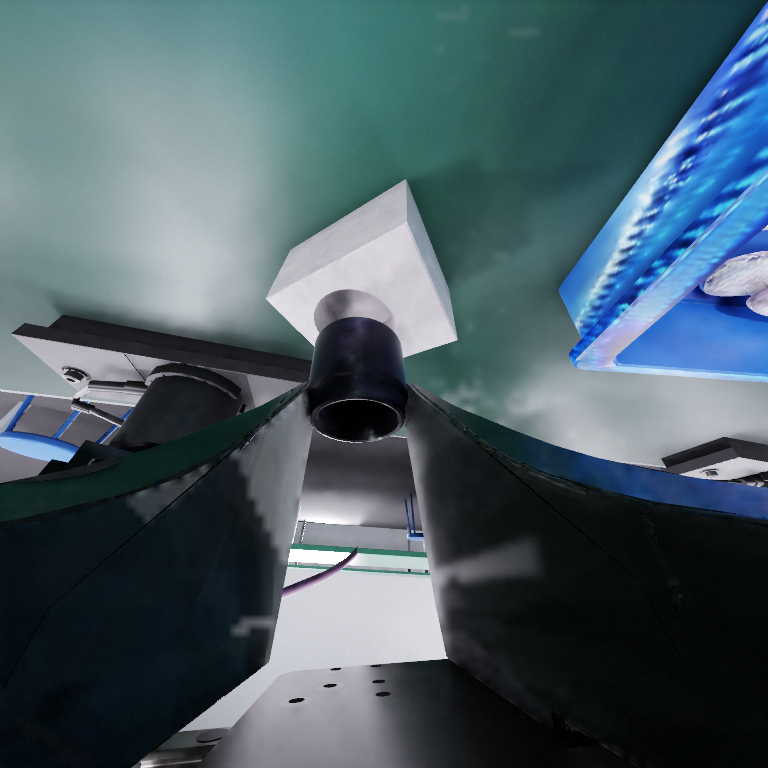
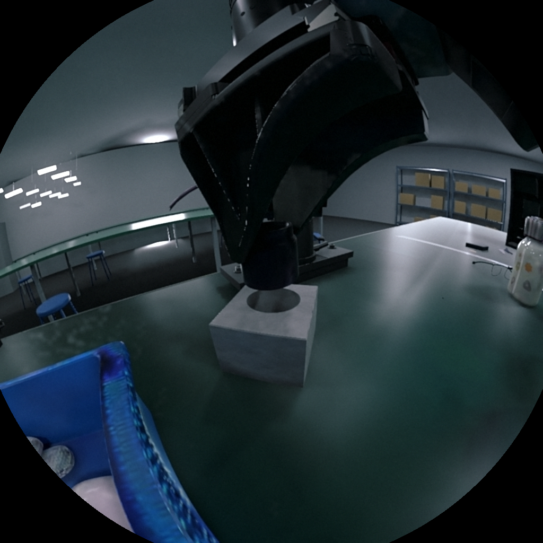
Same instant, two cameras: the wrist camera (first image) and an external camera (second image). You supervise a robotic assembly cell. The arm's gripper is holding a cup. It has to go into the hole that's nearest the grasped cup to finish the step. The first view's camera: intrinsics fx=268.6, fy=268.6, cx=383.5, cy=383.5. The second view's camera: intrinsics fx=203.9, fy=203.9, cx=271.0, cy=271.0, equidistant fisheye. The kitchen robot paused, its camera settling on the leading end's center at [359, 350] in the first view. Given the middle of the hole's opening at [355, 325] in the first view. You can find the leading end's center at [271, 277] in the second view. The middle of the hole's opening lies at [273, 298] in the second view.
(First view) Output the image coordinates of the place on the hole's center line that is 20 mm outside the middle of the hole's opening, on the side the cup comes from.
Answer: [350, 355]
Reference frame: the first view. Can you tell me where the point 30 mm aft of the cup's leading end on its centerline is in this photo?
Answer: [359, 409]
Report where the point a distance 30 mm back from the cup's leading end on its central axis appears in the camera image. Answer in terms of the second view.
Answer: [265, 235]
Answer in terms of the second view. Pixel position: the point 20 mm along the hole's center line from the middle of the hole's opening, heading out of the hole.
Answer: [272, 274]
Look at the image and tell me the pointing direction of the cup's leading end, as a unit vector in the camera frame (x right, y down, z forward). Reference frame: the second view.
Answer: [0.12, 0.90, 0.42]
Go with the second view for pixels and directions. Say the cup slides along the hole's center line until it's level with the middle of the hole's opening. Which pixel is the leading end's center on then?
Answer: [272, 302]
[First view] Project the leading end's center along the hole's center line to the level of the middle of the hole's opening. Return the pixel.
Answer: [363, 320]
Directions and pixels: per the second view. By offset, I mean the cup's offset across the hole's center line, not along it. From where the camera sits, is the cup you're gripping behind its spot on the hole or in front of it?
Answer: In front
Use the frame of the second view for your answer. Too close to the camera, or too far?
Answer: Too close.
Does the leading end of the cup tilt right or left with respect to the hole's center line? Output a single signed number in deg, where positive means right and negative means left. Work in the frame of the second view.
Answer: 4
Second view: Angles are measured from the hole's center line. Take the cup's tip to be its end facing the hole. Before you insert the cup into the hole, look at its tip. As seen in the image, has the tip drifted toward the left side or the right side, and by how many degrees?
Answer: The right side, 4 degrees
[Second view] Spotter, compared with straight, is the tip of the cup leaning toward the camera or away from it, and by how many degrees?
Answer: Away from the camera, 4°
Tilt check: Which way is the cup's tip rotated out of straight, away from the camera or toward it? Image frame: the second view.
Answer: The tip is rotated 4° away from the camera.
